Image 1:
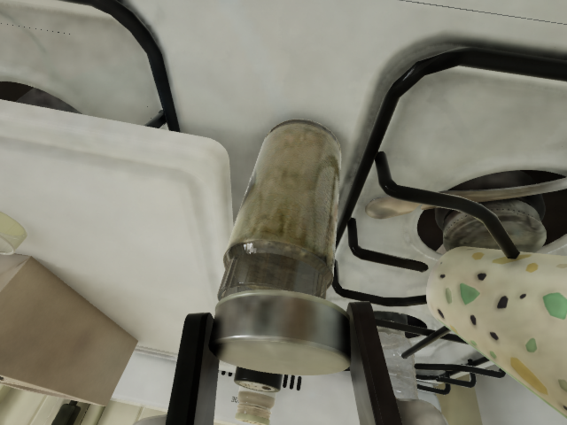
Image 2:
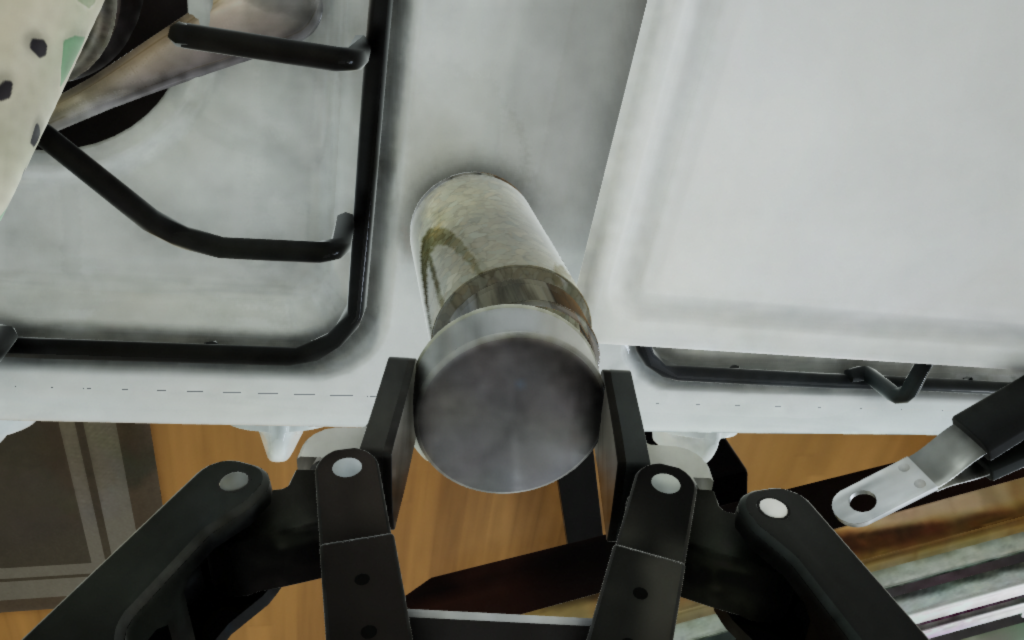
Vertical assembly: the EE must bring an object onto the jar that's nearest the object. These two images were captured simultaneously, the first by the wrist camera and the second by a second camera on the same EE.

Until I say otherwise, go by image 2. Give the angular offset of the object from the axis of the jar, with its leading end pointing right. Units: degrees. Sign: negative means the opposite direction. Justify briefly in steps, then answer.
Leading end at (505, 386)
10 mm back along its center line: (510, 410)
If it were straight, that would be at (513, 410)
The difference has a component of 2.7 px left
At about 4.33 px/mm, that's 2.7 / 4.33 = 0.6 mm
Its tail end leans asin(0.6 / 10) = 3° that way, so its leading end points right
Answer: +3

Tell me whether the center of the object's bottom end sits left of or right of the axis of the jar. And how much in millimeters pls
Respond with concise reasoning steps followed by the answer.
Leading end at (505, 386), jar at (524, 369)
Gap along the axis ≈ 2.9 mm
Pushed straight on, it lands at (503, 379)
Its miss has a component of 23.3 px left
Scale that way ≈ 4.07 px/mm
Offset = 23.3 / 4.07 = 5.7 mm
Answer: 5.7 mm left

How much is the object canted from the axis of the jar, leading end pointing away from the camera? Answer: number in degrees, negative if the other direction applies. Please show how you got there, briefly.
If it were straight, the object would be seen about 36° from end-on
It's seen about 34° from end-on
Its tail end leans 36 - 34 = 2° toward the camera, so its leading end points away from the camera
Answer: +2
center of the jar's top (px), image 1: (269, 309)
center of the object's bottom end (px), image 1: (282, 317)
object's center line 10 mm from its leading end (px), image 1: (279, 348)
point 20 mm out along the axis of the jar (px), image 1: (257, 370)
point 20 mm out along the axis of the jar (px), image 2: (543, 418)
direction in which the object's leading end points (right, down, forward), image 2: [-0.12, -0.47, 0.88]
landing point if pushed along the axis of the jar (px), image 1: (283, 308)

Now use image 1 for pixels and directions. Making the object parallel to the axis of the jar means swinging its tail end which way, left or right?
left
